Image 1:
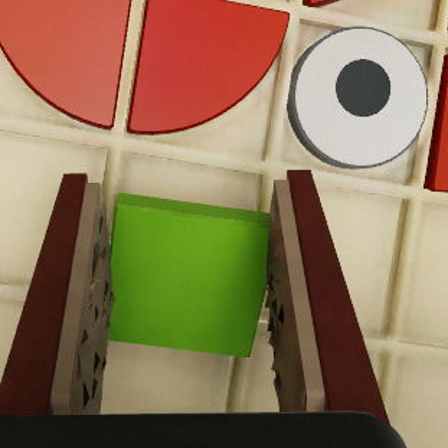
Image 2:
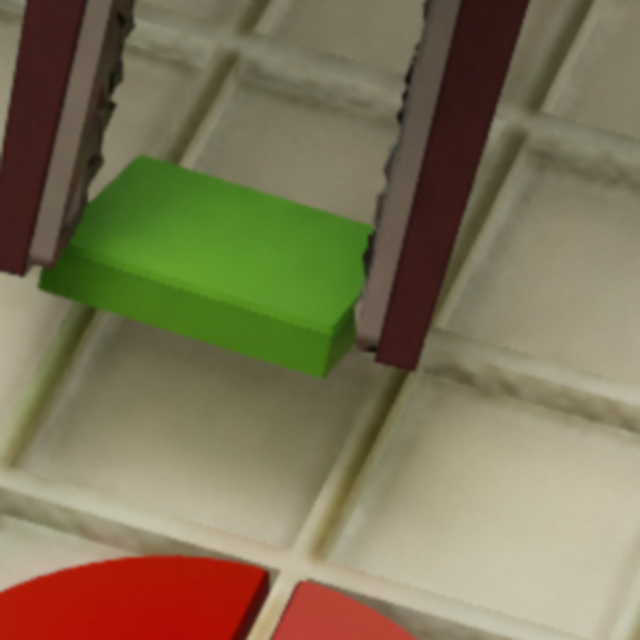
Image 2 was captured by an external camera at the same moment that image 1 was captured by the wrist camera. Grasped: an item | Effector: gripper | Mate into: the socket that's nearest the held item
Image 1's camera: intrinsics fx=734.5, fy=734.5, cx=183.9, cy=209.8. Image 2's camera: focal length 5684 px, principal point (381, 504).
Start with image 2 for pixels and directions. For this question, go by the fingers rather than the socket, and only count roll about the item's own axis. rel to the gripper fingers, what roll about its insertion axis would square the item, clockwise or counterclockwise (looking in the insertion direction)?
counterclockwise
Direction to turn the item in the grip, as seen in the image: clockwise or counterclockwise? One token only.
counterclockwise
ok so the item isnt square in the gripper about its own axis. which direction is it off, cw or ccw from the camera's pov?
cw
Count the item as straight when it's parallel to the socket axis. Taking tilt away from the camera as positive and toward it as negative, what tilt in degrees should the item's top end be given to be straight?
-24°
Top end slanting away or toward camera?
away
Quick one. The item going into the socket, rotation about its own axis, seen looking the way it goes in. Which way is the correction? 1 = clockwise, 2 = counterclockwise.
1
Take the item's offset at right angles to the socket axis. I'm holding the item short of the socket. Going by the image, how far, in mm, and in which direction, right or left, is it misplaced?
1 mm, right
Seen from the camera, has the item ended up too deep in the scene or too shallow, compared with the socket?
Too deep
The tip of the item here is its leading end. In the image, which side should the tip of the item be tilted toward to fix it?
Right
